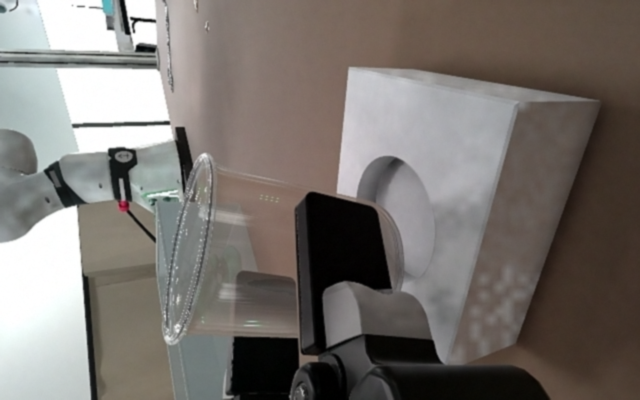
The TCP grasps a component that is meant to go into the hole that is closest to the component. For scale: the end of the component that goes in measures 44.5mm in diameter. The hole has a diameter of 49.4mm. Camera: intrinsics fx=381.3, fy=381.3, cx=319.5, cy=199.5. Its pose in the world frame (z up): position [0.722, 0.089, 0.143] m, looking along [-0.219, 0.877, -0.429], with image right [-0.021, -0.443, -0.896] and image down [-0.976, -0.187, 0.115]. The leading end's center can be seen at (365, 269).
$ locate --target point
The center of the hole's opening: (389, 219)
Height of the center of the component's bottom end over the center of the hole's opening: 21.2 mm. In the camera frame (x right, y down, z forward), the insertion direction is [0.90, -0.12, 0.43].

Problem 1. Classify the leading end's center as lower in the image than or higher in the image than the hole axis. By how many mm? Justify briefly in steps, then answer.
Leading end at (365, 269), hole at (389, 219)
Gap along the axis ≈ 21.2 mm
Pushed straight in, it lands at (416, 257)
Its miss has a component of 42.1 px toward the bottom of the picture
Scale that way ≈ 2.72 px/mm
Offset = 42.1 / 2.72 = 15.5 mm
So: lower, 15.5 mm
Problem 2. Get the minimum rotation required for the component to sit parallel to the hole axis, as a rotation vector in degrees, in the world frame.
[2, -18, 0]
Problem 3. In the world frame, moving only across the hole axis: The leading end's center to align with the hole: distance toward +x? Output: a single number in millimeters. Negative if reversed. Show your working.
Move toward the bottom of the picture ≈ -15.5 mm, along [-0.92, -0.39, 0.00]
Move away from the viewer ≈ 10.9 mm, along [-0.39, 0.92, 0.00]
x: -15.5 × -0.92 + 10.9 × -0.39 = 10.0 mm
So: 10.0
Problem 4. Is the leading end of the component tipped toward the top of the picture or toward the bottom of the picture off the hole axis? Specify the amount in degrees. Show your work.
Leading end at (365, 269)
50 mm back along its center line: (215, 249)
If it were straight, that would be at (212, 304)
The difference has a component of 53.6 px toward the top of the picture
At about 3.69 px/mm, that's 53.6 / 3.69 = 14.5 mm
Its back end leans asin(14.5 / 50) = 17° that way, so its leading end points toward the bottom of the picture
So: down, 17°
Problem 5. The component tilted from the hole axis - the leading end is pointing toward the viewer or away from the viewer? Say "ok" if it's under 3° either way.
away
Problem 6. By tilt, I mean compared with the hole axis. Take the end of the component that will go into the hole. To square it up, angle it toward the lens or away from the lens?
Toward the lens
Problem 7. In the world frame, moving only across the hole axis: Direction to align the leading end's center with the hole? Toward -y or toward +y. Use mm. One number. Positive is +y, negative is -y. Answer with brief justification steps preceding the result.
Move toward the bottom of the picture ≈ -15.5 mm, along [-0.92, -0.39, 0.00]
Move away from the viewer ≈ 10.9 mm, along [-0.39, 0.92, 0.00]
y: -15.5 × -0.39 + 10.9 × 0.92 = 16.1 mm
So: 16.1
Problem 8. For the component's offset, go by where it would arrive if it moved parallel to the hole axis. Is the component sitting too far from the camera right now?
No
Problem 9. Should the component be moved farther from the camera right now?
Yes
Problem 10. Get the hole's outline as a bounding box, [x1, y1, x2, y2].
[355, 156, 434, 283]
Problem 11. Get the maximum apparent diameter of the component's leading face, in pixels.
129 px
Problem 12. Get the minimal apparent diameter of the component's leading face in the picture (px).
74 px
